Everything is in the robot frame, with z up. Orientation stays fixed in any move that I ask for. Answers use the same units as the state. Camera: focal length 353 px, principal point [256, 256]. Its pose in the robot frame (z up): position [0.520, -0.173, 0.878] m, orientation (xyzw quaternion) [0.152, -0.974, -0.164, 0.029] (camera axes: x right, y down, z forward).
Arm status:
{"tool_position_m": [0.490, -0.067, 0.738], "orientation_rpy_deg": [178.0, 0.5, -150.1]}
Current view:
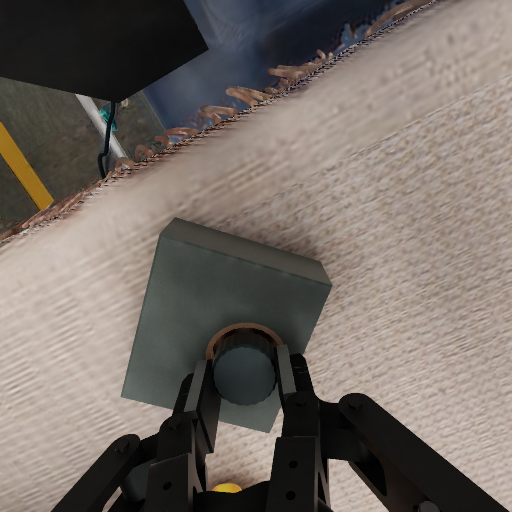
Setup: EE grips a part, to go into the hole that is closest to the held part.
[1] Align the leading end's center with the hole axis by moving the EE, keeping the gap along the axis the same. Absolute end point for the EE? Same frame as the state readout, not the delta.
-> [0.490, -0.067, 0.738]
